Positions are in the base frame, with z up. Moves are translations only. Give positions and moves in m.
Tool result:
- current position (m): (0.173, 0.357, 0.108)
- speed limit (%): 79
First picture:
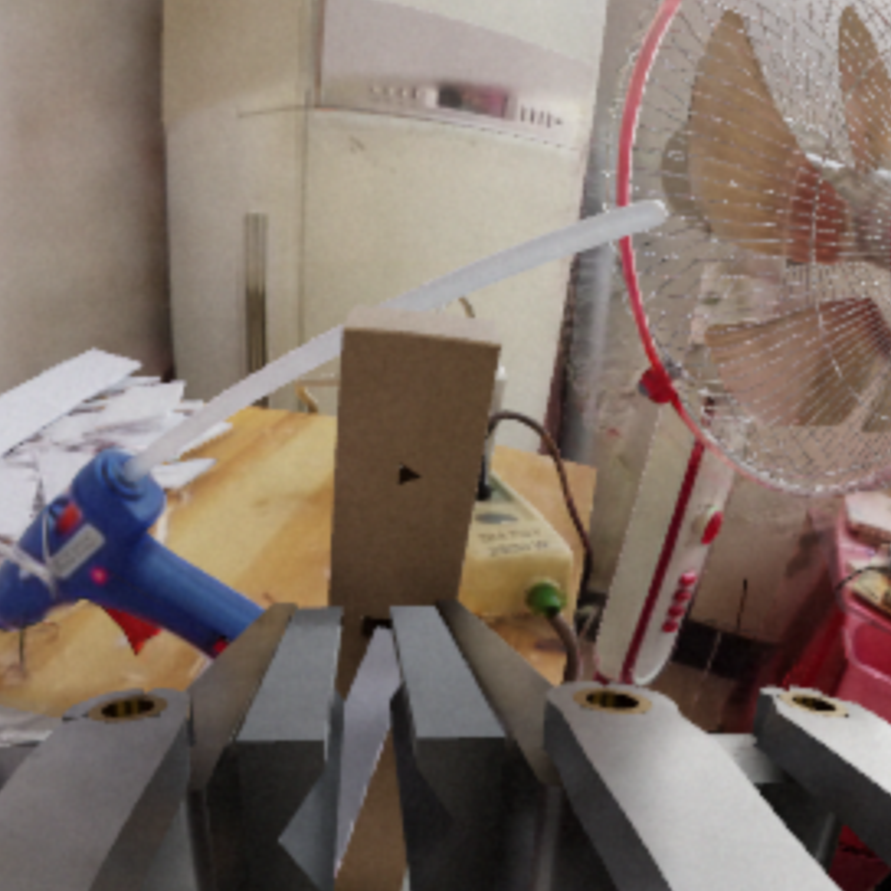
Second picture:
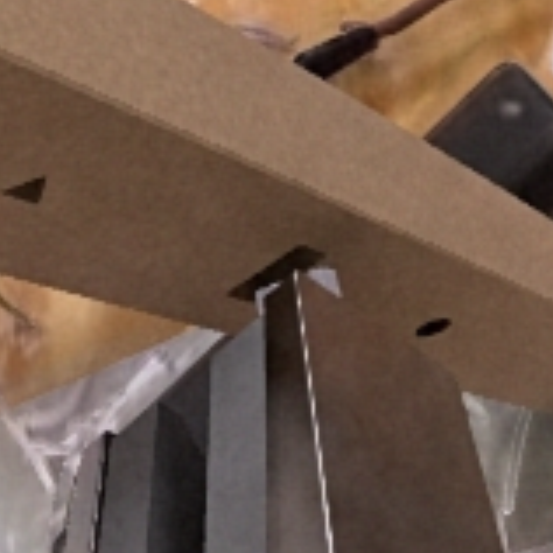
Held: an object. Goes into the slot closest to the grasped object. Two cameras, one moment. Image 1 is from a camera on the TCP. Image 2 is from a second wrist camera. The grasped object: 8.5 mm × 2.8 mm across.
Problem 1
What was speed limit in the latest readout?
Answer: 79%
